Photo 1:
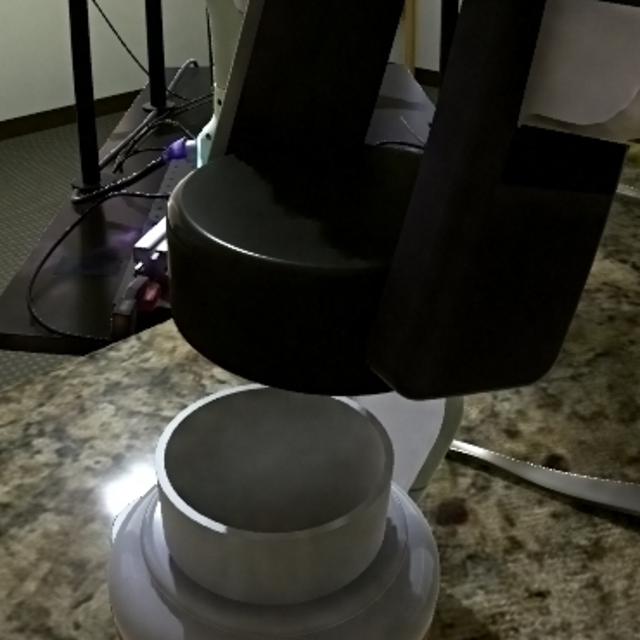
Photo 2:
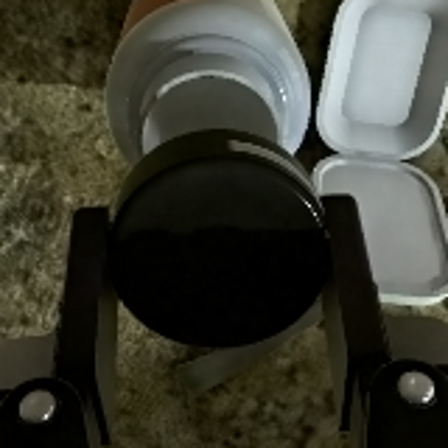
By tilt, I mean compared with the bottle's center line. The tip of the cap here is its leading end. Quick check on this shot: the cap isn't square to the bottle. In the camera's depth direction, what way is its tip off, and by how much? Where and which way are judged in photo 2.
Toward the camera, 1.6°

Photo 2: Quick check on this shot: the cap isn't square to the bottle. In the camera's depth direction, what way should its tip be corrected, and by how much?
Away from the camera, 1.6°

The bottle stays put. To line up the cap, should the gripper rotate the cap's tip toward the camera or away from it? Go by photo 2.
Rotate the tip 1.6° away from the camera.

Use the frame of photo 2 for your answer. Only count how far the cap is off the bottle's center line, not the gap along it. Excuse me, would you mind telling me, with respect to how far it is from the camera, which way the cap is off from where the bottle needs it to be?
Too far from the camera

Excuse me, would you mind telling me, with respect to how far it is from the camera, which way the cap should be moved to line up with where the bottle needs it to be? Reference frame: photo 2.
Nearer the camera
